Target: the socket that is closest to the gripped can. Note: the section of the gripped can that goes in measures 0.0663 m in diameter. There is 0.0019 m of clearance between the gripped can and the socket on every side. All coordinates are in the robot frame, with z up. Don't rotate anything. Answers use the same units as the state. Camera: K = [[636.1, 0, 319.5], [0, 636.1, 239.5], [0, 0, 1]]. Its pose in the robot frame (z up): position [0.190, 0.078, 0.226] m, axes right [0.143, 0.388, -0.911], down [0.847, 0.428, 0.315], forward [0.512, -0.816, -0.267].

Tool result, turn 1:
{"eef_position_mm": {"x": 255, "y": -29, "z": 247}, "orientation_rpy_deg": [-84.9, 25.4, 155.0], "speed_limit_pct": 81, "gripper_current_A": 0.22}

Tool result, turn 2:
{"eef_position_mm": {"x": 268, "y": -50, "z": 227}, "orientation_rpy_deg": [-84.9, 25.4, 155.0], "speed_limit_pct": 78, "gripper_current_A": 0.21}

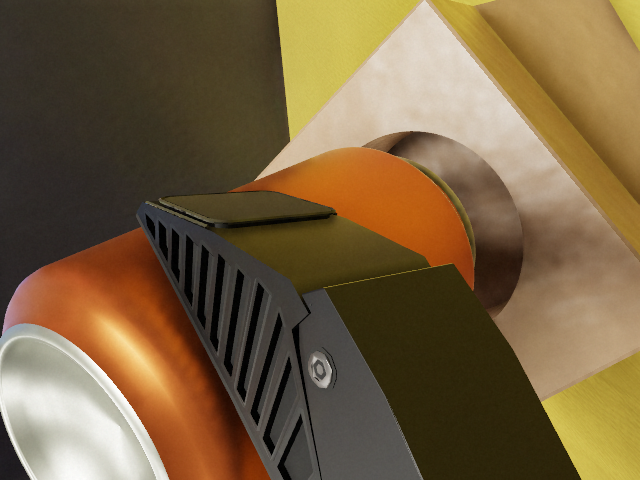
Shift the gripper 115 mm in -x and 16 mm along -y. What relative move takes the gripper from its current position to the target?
{"x": -115, "y": -16, "z": 0}
